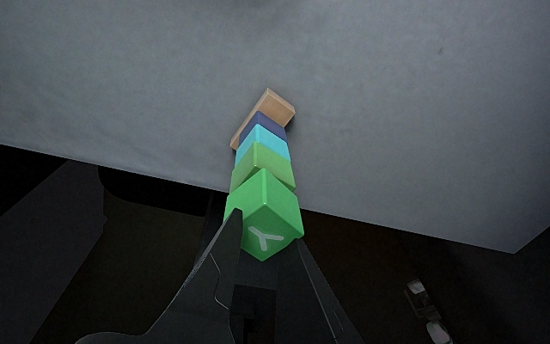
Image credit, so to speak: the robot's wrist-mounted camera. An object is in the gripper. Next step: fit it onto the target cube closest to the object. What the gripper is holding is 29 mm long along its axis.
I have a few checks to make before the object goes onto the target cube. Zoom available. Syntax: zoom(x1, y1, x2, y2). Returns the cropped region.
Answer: zoom(190, 130, 330, 270)
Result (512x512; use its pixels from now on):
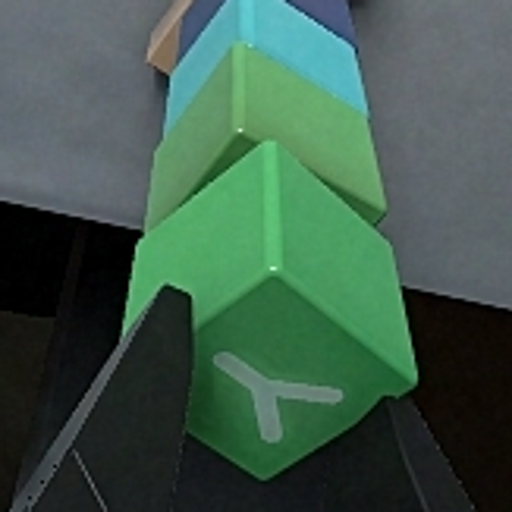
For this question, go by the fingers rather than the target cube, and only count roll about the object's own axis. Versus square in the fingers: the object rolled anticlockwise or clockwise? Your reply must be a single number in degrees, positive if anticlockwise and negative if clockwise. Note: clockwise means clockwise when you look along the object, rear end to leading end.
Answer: -15
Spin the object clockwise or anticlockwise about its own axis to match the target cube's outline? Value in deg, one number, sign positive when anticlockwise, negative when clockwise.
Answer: +13
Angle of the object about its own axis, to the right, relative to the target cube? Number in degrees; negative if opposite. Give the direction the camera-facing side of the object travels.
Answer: +13
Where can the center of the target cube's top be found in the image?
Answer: [264, 234]
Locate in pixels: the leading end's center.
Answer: [265, 244]
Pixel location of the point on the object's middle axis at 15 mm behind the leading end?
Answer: [266, 310]
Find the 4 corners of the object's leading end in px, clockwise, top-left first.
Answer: [131, 242], [269, 132], [395, 245], [261, 339]
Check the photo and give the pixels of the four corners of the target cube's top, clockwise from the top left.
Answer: [236, 125], [393, 211], [288, 326], [136, 256]
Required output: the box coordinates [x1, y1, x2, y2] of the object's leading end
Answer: [131, 132, 395, 339]
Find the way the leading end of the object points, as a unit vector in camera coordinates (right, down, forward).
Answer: [-0.06, -0.55, 0.83]
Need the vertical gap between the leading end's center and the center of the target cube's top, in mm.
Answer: 2.1
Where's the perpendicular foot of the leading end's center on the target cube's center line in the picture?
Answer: [264, 242]
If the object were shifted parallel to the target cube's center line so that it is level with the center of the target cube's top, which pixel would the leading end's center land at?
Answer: [264, 235]
